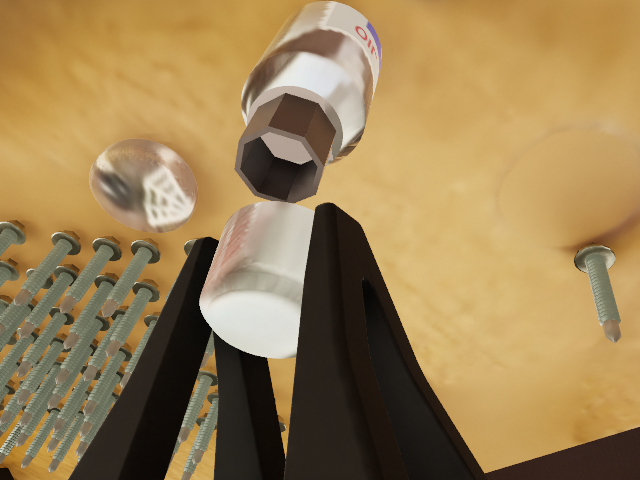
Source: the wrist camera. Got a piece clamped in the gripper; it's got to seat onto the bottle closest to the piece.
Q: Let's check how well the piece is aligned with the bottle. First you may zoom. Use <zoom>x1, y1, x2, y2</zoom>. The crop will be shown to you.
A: <zoom>120, 70, 470, 420</zoom>
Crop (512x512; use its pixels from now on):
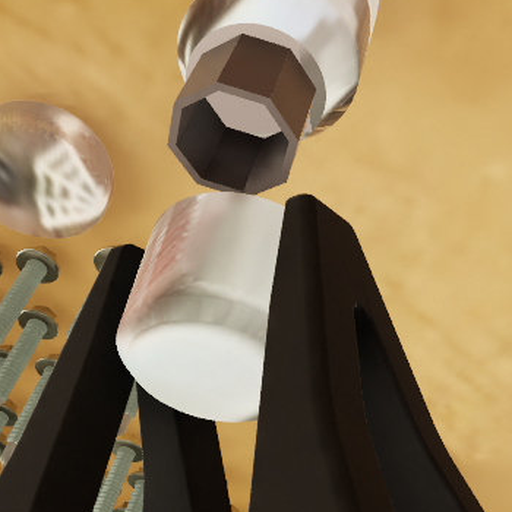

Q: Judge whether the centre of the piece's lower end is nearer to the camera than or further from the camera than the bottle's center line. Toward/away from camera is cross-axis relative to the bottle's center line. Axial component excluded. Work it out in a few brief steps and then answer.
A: Leading end at (242, 259), bottle at (231, 143)
Gap along the axis ≈ 19.6 mm
Pushed straight on, it lands at (271, 180)
Its miss has a component of 19.3 px further from the camera
Scale that way ≈ 4.96 px/mm
Offset = 19.3 / 4.96 = 3.9 mm
Answer: Further

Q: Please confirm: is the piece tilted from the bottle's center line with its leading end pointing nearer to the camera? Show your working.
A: Leading end at (242, 259)
20 mm back along its center line: (210, 372)
If it were straight, that would be at (205, 362)
The difference has a component of 7.8 px further from the camera
At about 4.93 px/mm, that's 7.8 / 4.93 = 1.6 mm
Its rear end leans asin(1.6 / 20) = 5° that way, so its leading end points nearer to the camera
Answer: Yes
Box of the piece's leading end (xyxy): [151, 190, 334, 318]
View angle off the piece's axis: 49°
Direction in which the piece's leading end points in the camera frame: [0.16, -0.72, 0.68]
